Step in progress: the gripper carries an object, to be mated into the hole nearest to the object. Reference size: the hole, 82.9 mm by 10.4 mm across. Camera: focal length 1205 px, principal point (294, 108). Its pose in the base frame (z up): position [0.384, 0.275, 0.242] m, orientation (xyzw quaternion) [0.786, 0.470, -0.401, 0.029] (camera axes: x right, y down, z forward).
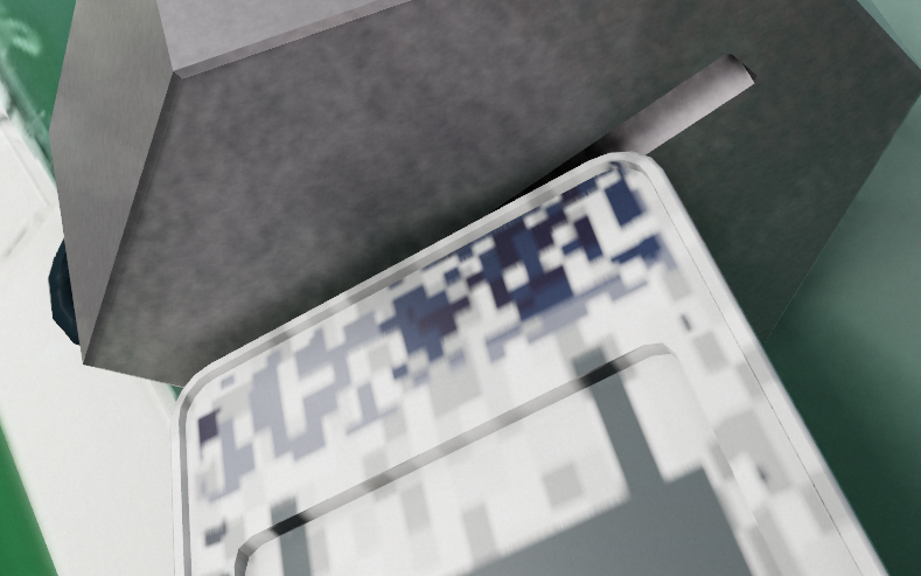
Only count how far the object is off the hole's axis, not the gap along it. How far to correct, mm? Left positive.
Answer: -16 mm
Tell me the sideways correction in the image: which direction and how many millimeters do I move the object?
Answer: Right, 16 mm
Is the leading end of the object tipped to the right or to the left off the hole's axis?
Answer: Right
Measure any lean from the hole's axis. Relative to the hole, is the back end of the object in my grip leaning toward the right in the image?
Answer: No
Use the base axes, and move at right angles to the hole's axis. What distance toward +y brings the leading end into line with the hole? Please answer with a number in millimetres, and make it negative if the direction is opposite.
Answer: 13
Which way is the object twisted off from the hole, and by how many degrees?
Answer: Clockwise, 13°
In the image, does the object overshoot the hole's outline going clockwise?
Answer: Yes.
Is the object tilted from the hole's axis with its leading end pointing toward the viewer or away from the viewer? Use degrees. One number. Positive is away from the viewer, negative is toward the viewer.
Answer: 17
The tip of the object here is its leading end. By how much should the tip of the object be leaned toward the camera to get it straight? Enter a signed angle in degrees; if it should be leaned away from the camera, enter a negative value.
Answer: 17°
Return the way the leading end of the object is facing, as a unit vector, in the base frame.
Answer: [-0.96, -0.09, -0.28]
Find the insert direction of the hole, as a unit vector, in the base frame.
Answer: [-1.00, 0.00, 0.00]
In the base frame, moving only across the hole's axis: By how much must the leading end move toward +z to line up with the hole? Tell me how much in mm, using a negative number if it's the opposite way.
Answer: -10
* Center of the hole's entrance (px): (501, 227)
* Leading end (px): (401, 277)
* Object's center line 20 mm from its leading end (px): (428, 384)
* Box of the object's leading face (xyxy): [188, 146, 633, 393]
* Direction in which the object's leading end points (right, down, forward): [-0.11, -0.59, 0.80]
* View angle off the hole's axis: 62°
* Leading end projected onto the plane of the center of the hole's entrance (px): (394, 257)
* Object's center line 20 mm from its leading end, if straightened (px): (444, 403)
